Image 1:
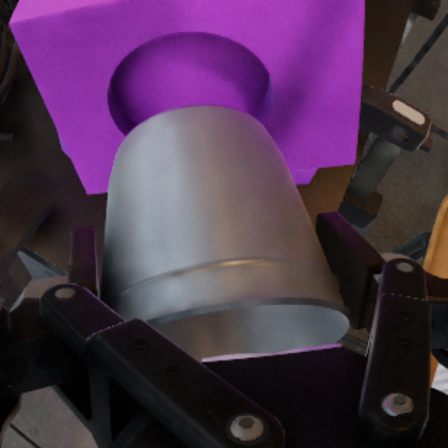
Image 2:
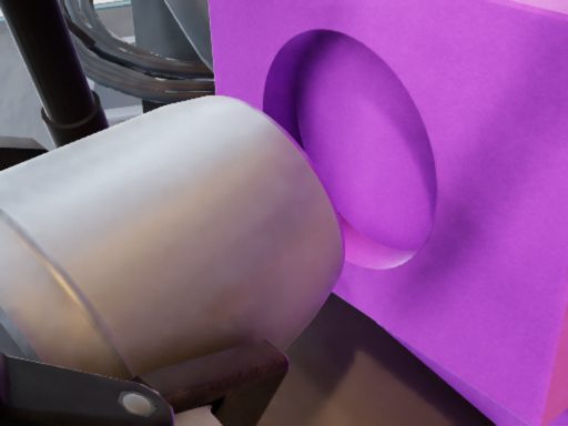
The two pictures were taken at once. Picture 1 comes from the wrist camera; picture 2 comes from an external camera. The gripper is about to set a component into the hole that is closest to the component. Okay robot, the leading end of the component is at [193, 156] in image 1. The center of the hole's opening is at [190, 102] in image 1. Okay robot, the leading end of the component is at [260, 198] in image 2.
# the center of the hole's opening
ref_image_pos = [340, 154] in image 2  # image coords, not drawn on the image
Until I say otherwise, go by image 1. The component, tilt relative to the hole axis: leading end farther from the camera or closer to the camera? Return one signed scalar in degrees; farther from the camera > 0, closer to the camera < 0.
-7
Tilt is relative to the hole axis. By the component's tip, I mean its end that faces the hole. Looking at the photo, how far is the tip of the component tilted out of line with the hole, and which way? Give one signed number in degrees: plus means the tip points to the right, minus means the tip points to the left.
-7°
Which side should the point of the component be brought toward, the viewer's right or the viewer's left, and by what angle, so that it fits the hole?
The viewer's right, 7°
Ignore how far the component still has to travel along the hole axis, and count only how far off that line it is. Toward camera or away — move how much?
3.0 mm toward the camera.
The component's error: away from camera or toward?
Away from the camera.
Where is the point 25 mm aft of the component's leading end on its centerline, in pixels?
[203, 215]
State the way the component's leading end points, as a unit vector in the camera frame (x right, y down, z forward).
[-0.05, -0.83, 0.56]
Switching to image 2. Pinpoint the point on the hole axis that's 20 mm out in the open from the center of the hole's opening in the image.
[281, 179]
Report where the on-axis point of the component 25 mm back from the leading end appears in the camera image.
[183, 252]
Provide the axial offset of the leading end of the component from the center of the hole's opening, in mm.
26.7
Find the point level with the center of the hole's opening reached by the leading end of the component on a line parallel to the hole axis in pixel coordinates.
[339, 163]
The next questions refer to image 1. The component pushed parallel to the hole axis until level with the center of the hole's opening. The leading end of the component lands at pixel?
[191, 108]
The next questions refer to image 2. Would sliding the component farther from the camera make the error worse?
Yes
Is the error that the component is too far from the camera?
Yes
